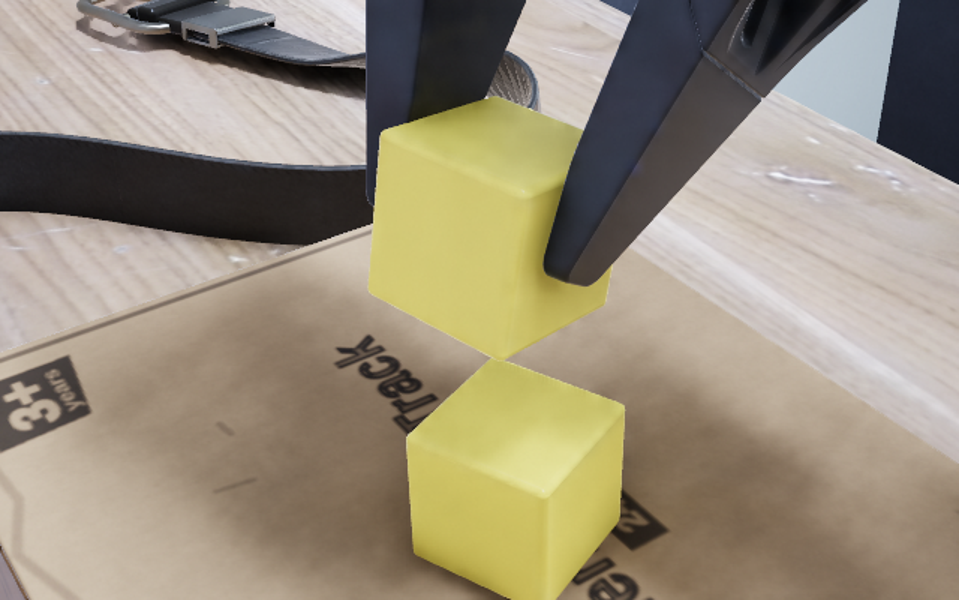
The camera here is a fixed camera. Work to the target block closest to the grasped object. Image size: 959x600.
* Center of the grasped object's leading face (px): (487, 300)
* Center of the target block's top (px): (516, 419)
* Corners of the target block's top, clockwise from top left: (401, 436), (492, 352), (628, 402), (545, 496)
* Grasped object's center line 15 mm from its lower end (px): (499, 207)
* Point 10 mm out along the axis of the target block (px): (516, 367)
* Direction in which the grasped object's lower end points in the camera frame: [-0.11, 0.87, 0.47]
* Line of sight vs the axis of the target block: 51°
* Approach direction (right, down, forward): [0.02, 0.83, 0.55]
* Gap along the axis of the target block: 23 mm
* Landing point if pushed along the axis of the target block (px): (490, 422)
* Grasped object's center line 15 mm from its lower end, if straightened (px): (485, 210)

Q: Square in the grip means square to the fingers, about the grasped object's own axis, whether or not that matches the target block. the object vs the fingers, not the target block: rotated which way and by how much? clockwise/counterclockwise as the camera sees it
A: clockwise, 6°

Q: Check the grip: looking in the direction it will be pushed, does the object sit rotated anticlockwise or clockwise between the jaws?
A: It sits rotated clockwise between the jaws.

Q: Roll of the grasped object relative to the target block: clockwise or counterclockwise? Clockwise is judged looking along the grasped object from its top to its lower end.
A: Clockwise

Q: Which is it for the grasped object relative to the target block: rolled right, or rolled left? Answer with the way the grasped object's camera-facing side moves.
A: Left

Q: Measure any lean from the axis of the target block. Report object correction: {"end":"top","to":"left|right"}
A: {"end":"top","to":"left"}

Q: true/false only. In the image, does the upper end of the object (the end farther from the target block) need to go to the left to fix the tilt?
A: true

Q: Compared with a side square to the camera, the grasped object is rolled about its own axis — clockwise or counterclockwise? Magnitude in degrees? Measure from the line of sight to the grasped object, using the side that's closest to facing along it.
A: 36° clockwise

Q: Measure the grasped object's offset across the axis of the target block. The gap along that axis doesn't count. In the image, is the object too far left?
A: Yes

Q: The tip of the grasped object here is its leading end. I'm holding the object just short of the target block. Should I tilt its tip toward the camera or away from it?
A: Away from the camera.

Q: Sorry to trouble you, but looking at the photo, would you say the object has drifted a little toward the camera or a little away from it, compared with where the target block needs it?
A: toward

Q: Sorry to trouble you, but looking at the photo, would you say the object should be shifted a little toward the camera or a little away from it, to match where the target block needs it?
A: away
